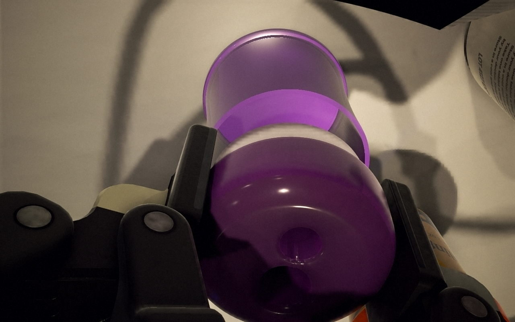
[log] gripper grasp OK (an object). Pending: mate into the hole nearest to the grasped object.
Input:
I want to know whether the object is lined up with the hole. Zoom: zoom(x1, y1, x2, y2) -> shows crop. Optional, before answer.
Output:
zoom(150, 42, 430, 322)
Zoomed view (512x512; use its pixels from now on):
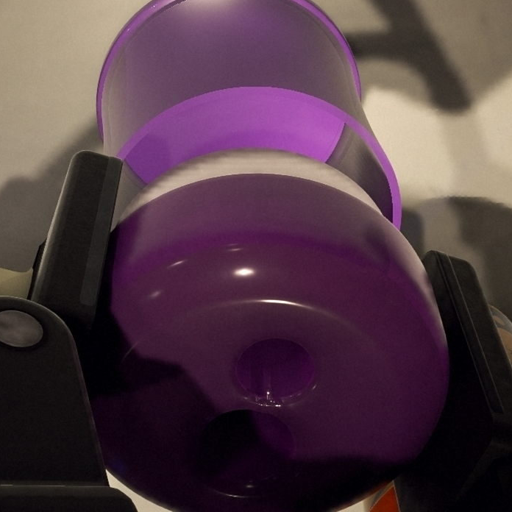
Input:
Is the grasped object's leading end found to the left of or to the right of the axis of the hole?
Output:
Left
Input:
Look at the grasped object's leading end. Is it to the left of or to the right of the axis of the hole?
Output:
Left
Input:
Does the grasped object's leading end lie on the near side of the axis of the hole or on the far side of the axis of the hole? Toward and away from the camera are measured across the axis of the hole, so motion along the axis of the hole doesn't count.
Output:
Far side
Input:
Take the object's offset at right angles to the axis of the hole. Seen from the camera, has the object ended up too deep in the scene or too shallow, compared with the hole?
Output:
Too deep
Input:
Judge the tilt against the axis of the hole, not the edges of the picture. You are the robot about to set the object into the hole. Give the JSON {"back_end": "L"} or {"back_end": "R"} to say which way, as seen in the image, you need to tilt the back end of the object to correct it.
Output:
{"back_end": "R"}
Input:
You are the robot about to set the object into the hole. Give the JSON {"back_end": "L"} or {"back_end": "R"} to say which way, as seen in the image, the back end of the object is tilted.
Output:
{"back_end": "L"}
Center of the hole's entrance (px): (247, 228)
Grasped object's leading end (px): (250, 275)
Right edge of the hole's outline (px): (393, 206)
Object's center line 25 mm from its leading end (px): (256, 398)
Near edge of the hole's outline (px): (227, 96)
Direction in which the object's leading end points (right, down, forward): [0.02, -0.52, 0.85]
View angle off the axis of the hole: 32 degrees
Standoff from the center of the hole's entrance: 6.4 mm
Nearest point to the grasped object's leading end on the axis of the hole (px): (251, 253)
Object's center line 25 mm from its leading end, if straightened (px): (268, 397)
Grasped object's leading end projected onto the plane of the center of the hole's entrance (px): (246, 250)
